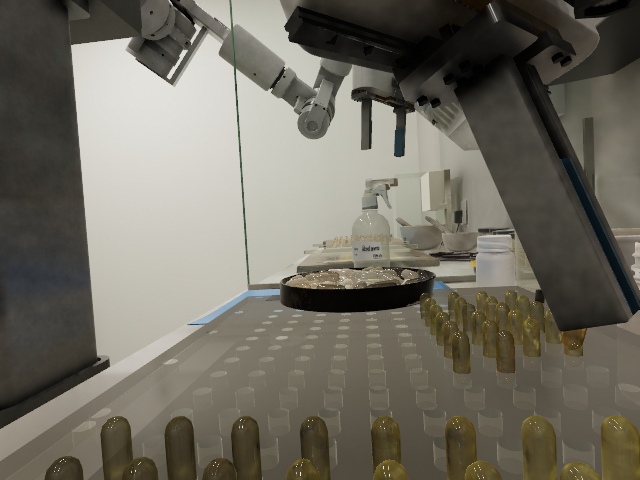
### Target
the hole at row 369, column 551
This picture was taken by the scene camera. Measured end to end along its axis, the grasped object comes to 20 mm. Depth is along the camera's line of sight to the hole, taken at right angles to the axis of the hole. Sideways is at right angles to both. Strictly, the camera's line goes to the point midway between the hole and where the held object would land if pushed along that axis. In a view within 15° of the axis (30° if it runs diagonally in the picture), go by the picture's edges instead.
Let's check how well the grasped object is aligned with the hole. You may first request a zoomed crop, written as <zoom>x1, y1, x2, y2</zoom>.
<zoom>510, 310, 620, 420</zoom>
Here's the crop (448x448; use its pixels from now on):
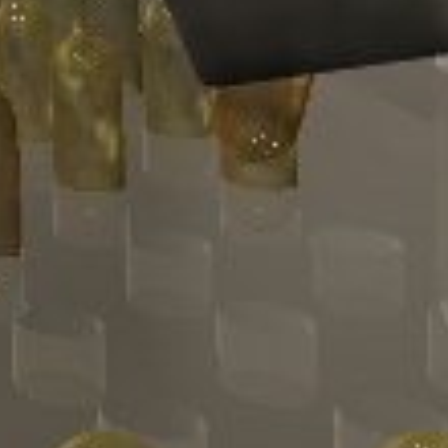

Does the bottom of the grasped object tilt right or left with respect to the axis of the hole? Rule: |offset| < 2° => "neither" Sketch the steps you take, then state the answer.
Bottom at (245, 158)
10 mm back along its center line: (273, 50)
If it were straight, that would be at (241, 41)
The difference has a component of 31.6 px right
At about 14.32 px/mm, that's 31.6 / 14.32 = 2.2 mm
Its top leans asin(2.2 / 10) = 13° that way, so its bottom points left
So: left

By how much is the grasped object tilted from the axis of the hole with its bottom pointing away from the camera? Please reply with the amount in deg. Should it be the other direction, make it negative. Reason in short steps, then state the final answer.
If it were straight, the grasped object would be seen about 73° from end-on
It's seen about 68° from end-on
Its top leans 73 - 68 = 5° closer to the camera, so its bottom points farther from the camera
So: 5

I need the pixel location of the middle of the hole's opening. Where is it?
(167, 242)

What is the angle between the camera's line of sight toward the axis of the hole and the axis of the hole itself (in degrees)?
70

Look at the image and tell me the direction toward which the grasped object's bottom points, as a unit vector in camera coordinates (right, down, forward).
[-0.08, 0.97, 0.24]

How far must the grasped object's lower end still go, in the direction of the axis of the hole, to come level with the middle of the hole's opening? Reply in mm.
8.4 mm

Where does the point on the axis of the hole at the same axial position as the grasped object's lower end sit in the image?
(164, 147)

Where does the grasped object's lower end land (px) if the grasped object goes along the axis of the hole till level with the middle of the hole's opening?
(248, 255)
